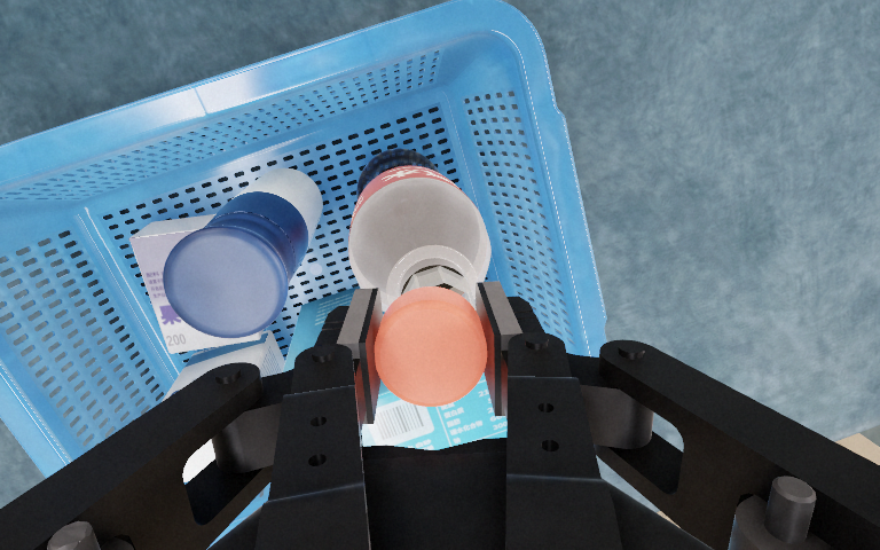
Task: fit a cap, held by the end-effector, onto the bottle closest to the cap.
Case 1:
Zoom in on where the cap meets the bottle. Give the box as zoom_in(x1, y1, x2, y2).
zoom_in(320, 190, 520, 390)
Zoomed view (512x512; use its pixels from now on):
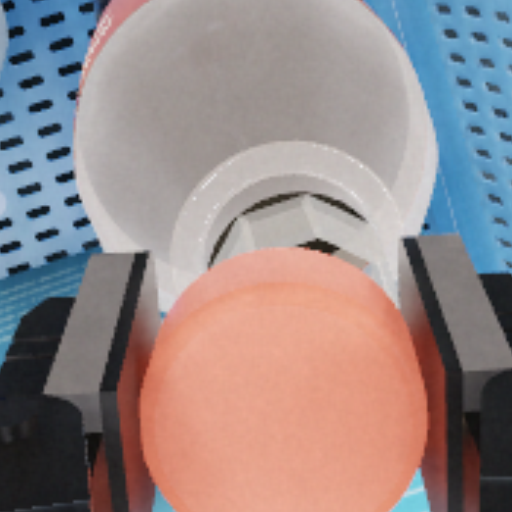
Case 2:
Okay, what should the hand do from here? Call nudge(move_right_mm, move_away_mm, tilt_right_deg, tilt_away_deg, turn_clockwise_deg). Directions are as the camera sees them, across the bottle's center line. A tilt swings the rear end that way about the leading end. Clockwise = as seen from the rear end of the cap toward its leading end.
nudge(4.6, 1.7, 5, 7, 0)
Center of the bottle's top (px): [310, 320]
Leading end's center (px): [284, 370]
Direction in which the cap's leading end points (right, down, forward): [-0.01, -0.24, 0.97]
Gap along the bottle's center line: 14 mm
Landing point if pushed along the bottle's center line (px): [270, 318]
